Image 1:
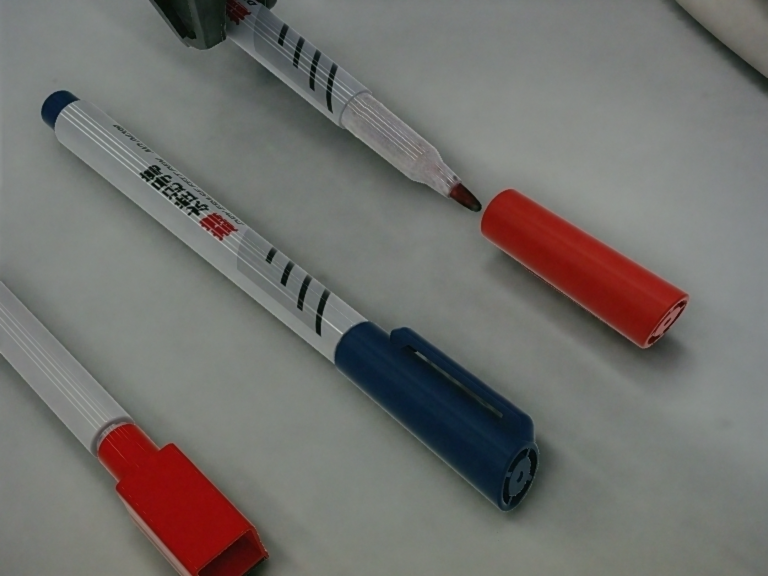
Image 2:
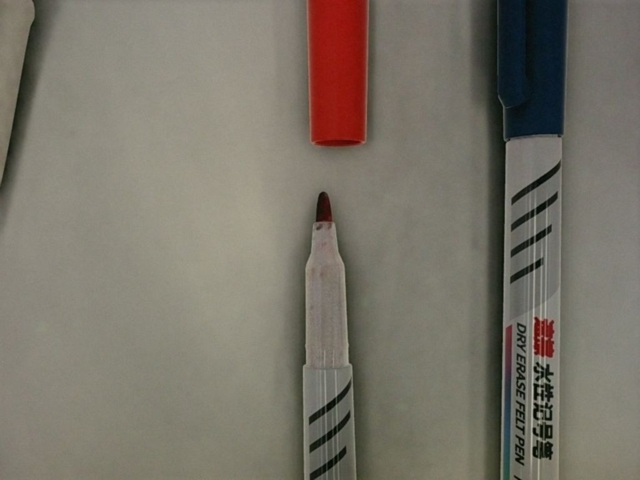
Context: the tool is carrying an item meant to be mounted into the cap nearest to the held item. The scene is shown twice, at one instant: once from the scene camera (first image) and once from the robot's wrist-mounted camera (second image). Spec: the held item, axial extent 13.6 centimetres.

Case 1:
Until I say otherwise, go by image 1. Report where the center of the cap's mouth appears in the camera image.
(499, 213)
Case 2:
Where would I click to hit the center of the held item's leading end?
(480, 209)
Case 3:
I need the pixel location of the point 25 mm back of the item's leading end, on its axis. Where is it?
(393, 139)
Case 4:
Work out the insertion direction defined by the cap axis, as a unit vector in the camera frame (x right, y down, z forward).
[0.67, 0.50, -0.55]
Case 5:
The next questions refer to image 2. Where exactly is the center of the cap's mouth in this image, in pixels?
(338, 143)
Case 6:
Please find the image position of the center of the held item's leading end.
(323, 191)
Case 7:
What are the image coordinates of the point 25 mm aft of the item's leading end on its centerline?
(326, 309)
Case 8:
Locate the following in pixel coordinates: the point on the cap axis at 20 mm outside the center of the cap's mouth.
(338, 244)
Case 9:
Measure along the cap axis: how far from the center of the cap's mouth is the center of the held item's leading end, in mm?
9 mm
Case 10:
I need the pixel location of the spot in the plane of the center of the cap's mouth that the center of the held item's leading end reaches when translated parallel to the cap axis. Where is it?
(323, 148)
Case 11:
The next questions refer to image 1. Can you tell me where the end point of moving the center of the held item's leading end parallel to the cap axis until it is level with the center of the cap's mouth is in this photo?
(513, 231)
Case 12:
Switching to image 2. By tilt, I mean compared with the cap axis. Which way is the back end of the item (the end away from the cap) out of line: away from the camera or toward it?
Toward it
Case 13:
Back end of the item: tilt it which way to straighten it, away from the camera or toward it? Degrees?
Away from the camera, 12.4°
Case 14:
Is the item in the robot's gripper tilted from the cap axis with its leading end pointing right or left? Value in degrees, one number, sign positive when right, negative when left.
-1.2
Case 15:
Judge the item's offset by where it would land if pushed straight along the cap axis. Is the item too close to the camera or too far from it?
Too far
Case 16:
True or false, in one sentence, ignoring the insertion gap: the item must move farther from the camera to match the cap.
False, it must not move farther from the camera.
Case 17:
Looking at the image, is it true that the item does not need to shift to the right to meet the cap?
No
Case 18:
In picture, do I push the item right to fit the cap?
Yes
